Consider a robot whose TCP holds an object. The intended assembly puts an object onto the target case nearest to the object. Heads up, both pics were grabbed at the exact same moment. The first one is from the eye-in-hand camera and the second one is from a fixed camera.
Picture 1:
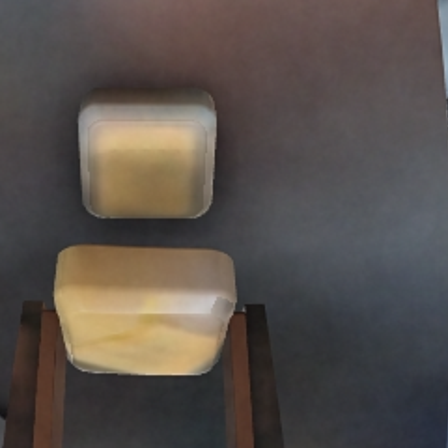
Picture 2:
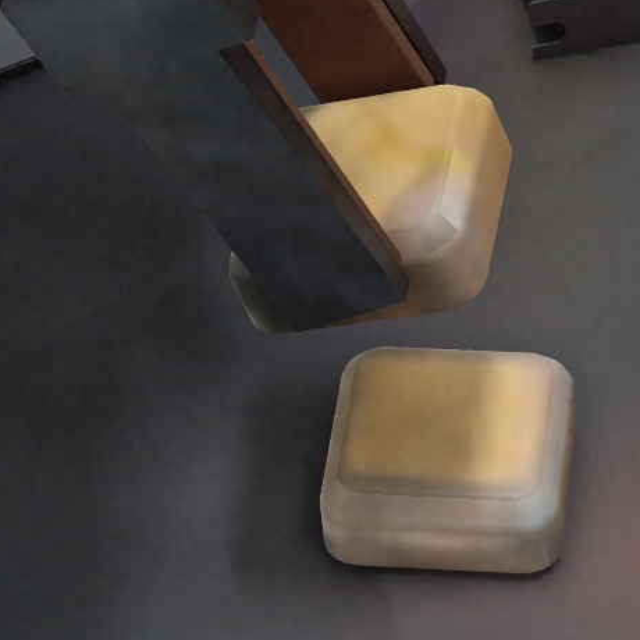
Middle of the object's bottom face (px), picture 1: (144, 289)
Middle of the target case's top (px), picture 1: (147, 172)
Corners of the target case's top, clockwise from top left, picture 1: (83, 117), (211, 118), (204, 221), (88, 219)
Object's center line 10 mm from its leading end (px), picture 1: (143, 332)
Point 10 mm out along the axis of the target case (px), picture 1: (146, 195)
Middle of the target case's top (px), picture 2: (446, 420)
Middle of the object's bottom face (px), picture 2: (385, 238)
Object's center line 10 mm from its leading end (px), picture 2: (360, 184)
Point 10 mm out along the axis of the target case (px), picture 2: (442, 371)
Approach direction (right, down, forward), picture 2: [0.05, 0.72, 0.69]
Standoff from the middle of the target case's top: 35.0 mm
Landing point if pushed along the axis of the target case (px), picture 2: (401, 417)
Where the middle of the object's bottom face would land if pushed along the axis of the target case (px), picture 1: (145, 193)

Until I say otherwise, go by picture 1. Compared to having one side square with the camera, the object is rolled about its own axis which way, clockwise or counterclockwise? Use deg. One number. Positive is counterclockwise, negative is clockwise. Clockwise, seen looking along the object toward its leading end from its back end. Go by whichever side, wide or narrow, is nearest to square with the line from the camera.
-1

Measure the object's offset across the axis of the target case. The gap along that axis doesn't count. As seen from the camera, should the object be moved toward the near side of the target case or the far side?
near

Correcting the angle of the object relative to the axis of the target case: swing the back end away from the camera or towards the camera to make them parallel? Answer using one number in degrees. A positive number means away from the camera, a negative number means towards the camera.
-16

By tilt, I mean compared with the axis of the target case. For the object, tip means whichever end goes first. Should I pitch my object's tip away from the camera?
Yes.

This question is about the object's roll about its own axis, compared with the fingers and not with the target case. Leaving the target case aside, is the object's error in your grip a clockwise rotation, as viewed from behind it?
Yes

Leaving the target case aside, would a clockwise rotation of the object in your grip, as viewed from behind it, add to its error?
Yes

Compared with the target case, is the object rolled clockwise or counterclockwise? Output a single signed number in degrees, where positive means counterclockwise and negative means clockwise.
-2

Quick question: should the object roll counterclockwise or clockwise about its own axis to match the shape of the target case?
Counterclockwise

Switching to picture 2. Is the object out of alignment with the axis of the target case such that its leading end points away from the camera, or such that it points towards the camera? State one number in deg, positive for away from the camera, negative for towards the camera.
-3

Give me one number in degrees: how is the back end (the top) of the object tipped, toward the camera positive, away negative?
-3°
